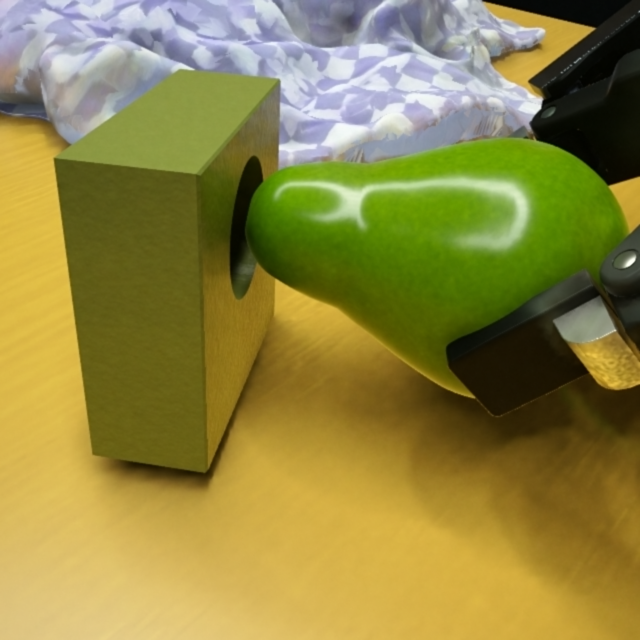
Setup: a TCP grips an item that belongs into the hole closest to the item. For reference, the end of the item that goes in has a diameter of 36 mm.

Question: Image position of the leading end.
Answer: (248, 212)
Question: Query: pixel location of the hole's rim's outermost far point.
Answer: (262, 229)
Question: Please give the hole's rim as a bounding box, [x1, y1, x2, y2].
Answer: [229, 155, 264, 299]
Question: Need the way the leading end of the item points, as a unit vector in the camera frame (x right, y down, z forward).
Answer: [-0.97, -0.21, -0.12]
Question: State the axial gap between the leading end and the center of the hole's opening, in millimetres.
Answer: 1.0
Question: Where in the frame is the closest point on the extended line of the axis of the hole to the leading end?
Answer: (251, 229)
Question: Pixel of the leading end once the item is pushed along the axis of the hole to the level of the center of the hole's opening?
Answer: (244, 212)
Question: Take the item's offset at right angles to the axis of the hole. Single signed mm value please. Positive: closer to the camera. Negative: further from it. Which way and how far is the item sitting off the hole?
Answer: 6.5
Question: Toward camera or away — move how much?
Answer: 6.5 mm away from the camera.
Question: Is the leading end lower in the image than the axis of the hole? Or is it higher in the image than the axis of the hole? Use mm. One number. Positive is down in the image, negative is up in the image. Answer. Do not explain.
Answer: -4.0
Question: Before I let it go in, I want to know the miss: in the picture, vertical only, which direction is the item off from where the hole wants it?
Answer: Up
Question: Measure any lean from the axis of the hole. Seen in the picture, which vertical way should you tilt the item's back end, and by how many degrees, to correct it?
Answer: Up, 6.4°
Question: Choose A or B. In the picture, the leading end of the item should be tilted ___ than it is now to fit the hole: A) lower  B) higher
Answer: A
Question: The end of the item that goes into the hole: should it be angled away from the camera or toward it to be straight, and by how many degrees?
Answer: Away from the camera, 12.2°
